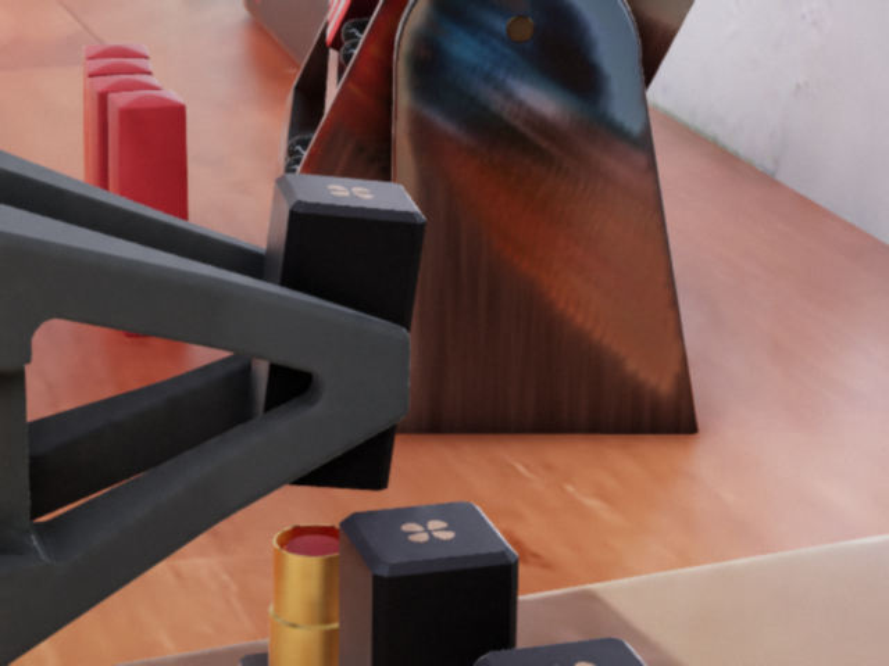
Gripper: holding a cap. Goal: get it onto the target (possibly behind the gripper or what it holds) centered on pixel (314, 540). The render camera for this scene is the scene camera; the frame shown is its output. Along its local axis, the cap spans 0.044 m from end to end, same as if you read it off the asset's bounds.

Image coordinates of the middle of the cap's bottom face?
(313, 463)
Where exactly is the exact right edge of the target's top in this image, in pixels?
(357, 540)
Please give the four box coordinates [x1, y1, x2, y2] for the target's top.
[272, 523, 356, 557]
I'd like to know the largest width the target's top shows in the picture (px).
84 px
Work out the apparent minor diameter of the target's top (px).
34 px
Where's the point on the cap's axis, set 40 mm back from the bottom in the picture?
(347, 216)
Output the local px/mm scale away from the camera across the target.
2.6
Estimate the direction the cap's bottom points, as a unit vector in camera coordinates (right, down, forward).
[-0.14, 0.95, 0.28]
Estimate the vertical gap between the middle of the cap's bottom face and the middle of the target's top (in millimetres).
12.0 mm
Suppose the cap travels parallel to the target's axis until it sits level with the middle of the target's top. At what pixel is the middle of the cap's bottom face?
(313, 534)
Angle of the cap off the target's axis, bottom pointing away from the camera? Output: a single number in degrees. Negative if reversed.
-2
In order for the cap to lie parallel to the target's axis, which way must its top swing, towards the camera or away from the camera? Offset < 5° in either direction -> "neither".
neither
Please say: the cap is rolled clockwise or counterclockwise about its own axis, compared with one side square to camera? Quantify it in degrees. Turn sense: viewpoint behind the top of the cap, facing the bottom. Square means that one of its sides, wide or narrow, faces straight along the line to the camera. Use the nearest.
Counterclockwise, 11°
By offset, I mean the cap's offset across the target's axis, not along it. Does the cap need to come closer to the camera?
Yes.
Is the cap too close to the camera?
No.
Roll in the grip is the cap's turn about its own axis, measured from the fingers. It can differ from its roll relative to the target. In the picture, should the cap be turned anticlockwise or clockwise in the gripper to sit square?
anticlockwise
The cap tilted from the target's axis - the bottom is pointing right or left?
Left
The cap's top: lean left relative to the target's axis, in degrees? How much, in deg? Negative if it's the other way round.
-7
